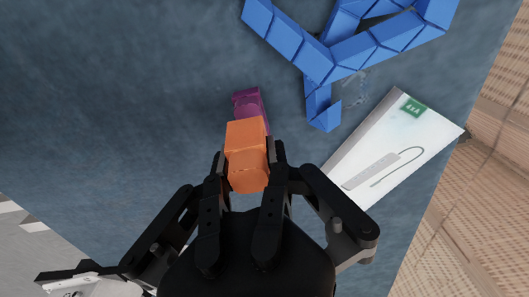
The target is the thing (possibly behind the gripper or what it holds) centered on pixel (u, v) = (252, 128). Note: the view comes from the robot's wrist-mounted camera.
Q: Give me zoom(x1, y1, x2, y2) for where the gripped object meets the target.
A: zoom(160, 80, 310, 230)
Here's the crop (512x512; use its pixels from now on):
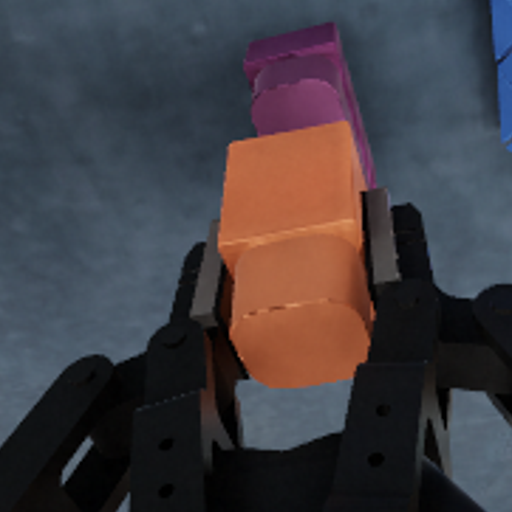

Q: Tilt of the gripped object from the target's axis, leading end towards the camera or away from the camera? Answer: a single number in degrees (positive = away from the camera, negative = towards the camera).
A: -7

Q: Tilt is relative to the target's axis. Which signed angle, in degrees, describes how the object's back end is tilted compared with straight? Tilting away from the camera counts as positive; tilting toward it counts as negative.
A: +7°

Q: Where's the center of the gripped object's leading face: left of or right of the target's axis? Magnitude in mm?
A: Right, 1.7 mm

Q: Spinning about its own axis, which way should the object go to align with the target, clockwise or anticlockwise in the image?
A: It should go anticlockwise.

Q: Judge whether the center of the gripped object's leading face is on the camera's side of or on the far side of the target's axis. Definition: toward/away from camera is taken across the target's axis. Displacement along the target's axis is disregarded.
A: Camera's side

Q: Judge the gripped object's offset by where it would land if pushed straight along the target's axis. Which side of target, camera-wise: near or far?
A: Near.

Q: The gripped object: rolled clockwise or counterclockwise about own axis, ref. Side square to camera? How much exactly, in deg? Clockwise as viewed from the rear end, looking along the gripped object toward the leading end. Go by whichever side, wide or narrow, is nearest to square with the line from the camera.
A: Counterclockwise, 13 degrees

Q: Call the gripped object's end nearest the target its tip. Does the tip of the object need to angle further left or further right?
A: Further right

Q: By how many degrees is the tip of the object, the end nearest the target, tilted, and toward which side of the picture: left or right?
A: 2° to the left
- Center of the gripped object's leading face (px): [318, 220]
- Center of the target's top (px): [314, 166]
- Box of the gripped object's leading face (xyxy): [227, 117, 392, 301]
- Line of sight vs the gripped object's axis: 43 degrees
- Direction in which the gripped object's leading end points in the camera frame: [-0.06, -0.69, 0.72]
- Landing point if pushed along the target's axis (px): [319, 151]
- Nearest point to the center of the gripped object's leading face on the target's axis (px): [311, 235]
